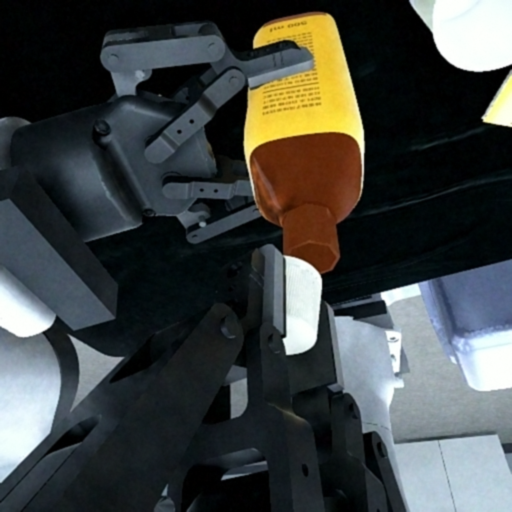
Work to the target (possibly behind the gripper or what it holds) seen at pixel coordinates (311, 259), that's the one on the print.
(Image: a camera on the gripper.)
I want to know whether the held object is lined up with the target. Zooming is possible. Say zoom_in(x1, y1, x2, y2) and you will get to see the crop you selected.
zoom_in(200, 170, 370, 340)
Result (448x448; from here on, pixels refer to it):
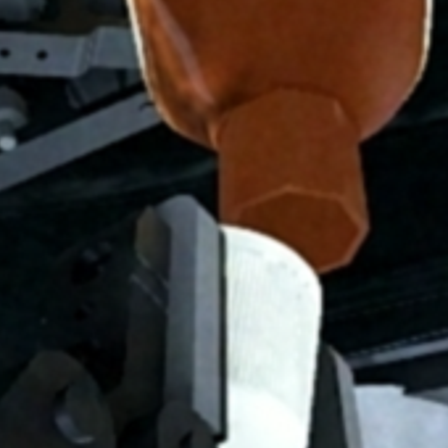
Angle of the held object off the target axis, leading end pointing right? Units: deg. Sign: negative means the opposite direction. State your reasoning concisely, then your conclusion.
Leading end at x=223, y=289
10 mm back along its center line: x=213, y=343
If it were straight, that would be at x=223, y=344
The difference has a component of 10.0 px left
At about 7.0 px/mm, that's 10.0 / 7.0 = 1.4 mm
Its rear end leans asin(1.4 / 10) = 8° that way, so its leading end points right
So: +8
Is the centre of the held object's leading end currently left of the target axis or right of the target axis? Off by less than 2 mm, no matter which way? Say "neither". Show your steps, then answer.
Leading end at x=223, y=289, target at x=293, y=235
Gap along the axis ≈ 11.9 mm
Pushed straight on, it lands at x=223, y=229
Its miss has a component of 69.8 px left
Scale that way ≈ 6.39 px/mm
Offset = 69.8 / 6.39 = 10.9 mm
So: Left
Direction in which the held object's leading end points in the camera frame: [0.19, -0.74, 0.64]
